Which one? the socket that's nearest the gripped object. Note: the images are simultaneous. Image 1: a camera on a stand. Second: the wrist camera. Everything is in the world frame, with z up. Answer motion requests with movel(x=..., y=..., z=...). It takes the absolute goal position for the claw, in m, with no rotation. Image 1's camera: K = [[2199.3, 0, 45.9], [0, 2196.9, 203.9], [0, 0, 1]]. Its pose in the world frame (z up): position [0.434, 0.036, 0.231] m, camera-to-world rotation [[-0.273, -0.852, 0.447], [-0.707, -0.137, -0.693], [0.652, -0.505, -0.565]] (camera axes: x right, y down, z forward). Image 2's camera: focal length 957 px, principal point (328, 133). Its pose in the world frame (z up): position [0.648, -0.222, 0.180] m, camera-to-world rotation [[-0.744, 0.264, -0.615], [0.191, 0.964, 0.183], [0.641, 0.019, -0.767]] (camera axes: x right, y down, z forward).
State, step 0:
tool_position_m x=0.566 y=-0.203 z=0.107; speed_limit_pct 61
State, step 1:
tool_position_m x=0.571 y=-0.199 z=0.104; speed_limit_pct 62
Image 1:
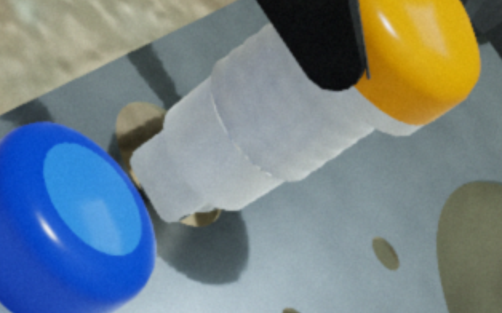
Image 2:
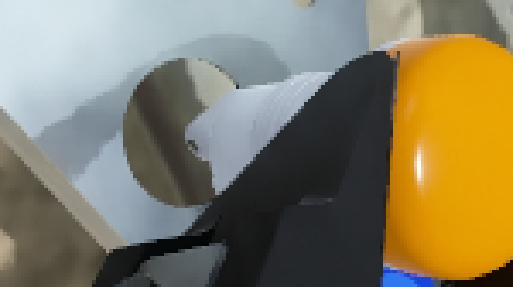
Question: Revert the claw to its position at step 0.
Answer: movel(x=0.566, y=-0.203, z=0.107)
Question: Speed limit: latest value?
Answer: 62%
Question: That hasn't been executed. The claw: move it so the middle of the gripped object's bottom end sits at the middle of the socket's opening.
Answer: movel(x=0.576, y=-0.203, z=0.104)
